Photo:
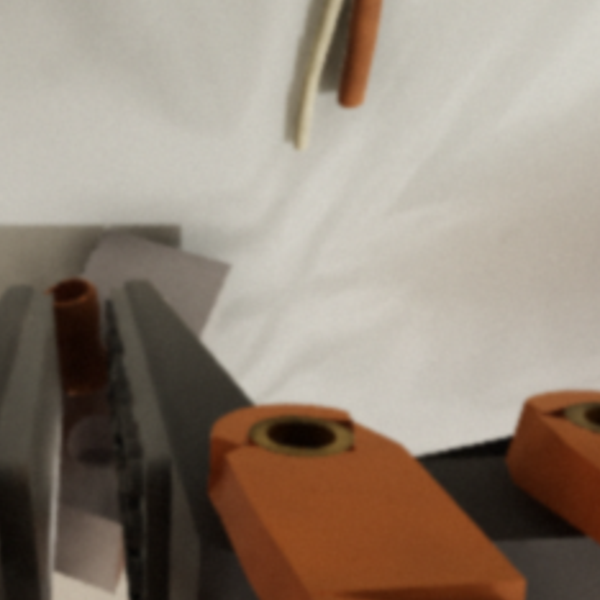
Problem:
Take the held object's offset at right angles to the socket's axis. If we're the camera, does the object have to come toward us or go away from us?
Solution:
toward us
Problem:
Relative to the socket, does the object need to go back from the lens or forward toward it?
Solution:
Forward toward the lens, 9.1 mm.
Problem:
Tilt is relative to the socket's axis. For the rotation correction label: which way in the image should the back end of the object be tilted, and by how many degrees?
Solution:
Right, 8°
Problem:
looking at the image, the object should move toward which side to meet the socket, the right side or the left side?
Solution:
the right side
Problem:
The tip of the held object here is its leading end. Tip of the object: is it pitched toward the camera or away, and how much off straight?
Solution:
Toward, 13°
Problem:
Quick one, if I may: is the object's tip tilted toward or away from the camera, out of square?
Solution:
Toward
